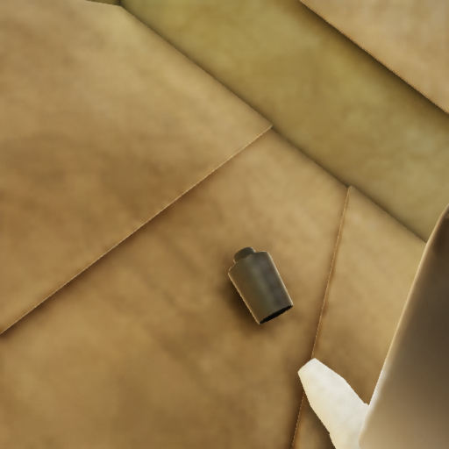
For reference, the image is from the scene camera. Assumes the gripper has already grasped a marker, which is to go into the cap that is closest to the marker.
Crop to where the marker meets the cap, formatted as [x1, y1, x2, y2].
[220, 250, 410, 440]
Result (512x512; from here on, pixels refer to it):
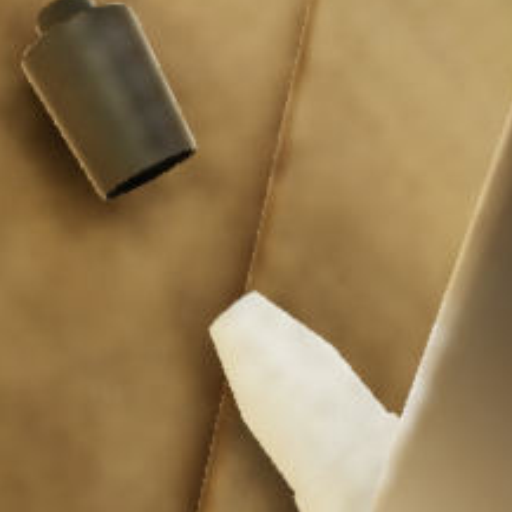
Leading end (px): (232, 311)
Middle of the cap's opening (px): (149, 172)
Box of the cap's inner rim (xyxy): [103, 147, 194, 197]
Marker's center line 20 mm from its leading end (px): (350, 464)
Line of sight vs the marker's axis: 82 degrees
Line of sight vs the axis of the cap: 84 degrees
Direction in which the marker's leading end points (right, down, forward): [-0.52, -0.60, 0.60]
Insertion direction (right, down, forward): [-0.42, -0.79, 0.44]
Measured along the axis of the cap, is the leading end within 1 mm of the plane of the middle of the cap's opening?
No
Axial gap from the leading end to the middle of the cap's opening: 20 mm
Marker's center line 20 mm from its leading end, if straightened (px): (322, 476)
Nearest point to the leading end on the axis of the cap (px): (227, 316)
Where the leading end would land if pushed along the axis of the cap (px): (156, 171)
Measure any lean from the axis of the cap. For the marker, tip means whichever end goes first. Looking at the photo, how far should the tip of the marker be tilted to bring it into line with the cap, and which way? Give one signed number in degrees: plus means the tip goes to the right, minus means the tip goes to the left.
10°
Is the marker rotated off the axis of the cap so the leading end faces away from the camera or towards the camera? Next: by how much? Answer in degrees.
Away, 11 degrees
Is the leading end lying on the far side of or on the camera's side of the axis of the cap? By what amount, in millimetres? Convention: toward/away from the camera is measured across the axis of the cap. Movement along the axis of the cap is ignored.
Unclear from this view: somewhere between 0 mm and 12 mm to the far side. A closer look or another angle would help.
